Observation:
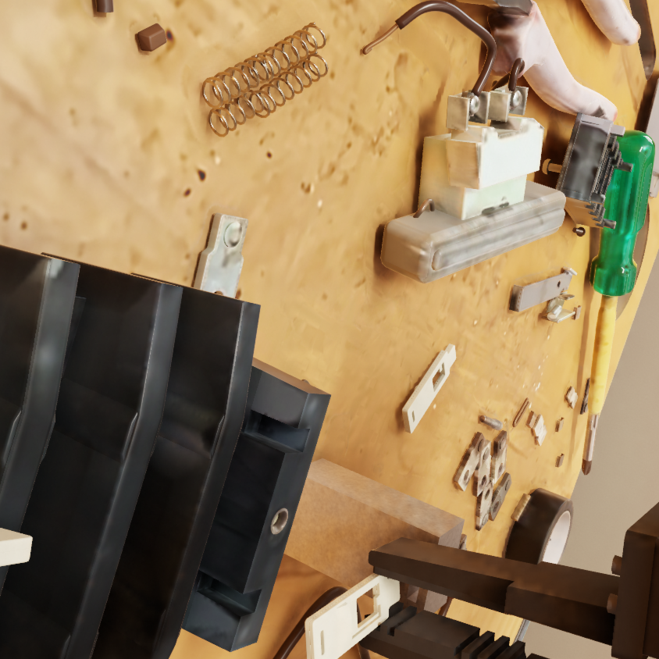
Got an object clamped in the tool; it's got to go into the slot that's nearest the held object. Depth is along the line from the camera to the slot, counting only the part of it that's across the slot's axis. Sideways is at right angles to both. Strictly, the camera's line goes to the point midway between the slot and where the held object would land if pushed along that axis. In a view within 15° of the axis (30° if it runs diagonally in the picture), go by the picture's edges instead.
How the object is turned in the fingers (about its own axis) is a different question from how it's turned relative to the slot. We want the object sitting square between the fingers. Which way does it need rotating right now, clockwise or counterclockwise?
It needs rotating clockwise, by 7°.

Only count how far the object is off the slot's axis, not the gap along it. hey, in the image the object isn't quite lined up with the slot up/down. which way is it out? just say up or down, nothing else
up

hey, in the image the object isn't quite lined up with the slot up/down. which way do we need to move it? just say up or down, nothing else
down

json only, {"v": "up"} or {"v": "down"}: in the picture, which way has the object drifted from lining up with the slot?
{"v": "up"}

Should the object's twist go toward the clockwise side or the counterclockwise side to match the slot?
clockwise

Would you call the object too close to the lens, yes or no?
Yes

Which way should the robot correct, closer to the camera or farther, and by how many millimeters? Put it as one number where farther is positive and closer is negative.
+1.9 mm

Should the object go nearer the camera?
No
